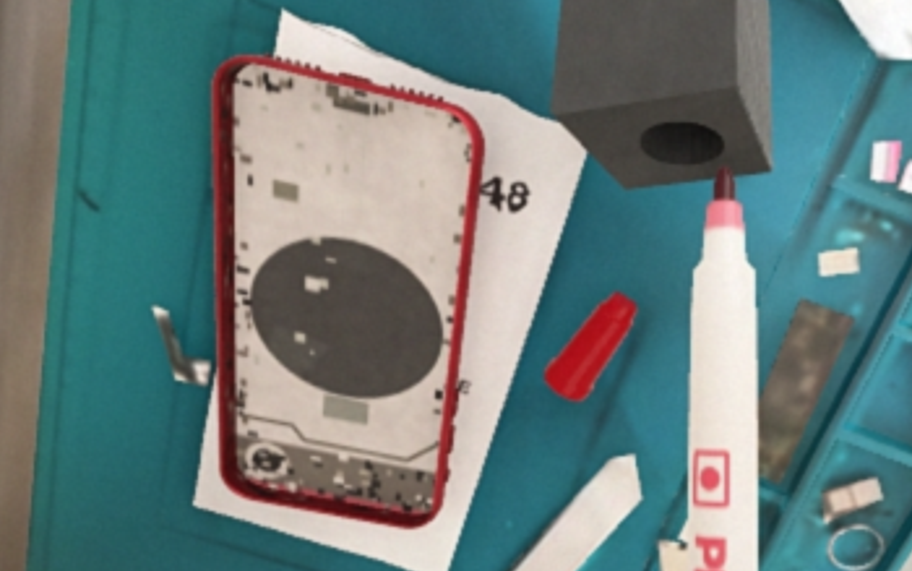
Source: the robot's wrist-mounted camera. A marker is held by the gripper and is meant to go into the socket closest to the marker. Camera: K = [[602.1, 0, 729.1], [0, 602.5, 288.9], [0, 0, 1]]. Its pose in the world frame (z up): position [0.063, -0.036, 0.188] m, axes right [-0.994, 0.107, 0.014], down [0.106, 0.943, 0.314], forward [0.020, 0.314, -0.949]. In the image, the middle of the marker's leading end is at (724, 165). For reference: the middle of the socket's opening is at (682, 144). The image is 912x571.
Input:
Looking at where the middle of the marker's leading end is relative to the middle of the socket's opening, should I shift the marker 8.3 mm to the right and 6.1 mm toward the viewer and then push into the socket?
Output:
Not yet. That move goes the wrong way. Tilt the marker's back end 4 deg toward the viewer, pivoting on its leading end. Move the marker 8.3 mm to the left and 6.1 mm toward the viewer. Then slide it straight in.
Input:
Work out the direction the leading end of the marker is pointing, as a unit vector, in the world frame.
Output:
[-0.10, -0.85, -0.51]
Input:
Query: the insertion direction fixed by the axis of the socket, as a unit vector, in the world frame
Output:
[-0.10, -0.82, -0.57]
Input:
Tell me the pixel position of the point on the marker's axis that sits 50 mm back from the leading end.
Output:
(723, 424)
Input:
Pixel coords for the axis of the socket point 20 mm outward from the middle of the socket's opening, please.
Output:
(679, 244)
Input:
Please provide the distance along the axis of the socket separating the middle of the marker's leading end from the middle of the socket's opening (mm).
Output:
0.8 mm
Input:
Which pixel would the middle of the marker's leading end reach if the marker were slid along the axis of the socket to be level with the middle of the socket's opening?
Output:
(724, 161)
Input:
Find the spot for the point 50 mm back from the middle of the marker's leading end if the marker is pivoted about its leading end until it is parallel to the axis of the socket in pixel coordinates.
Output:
(723, 424)
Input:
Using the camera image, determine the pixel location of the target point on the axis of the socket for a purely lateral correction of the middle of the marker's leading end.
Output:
(682, 148)
